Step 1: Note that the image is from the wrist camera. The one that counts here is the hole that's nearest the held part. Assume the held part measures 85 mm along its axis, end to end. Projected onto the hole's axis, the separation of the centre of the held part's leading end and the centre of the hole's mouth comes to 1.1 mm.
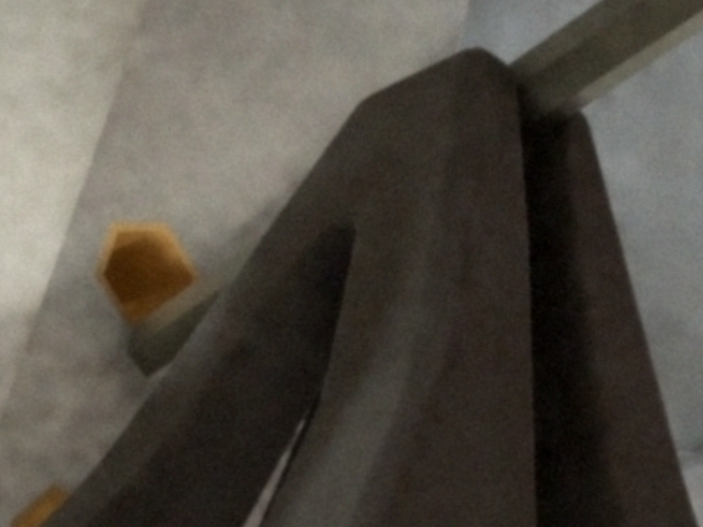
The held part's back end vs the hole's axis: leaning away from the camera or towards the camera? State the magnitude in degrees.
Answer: Away, 6°

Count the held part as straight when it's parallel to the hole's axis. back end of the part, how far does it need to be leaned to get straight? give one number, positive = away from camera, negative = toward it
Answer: -6°

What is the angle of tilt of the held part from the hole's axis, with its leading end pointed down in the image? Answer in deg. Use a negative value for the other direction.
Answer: 9

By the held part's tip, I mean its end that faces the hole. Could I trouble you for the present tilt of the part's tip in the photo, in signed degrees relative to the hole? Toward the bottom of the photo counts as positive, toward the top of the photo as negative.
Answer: +9°

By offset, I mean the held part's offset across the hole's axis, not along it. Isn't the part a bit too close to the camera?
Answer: Yes
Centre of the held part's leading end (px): (152, 351)
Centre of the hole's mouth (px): (148, 276)
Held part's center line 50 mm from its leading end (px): (580, 72)
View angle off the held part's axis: 44°
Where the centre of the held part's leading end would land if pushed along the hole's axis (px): (144, 354)
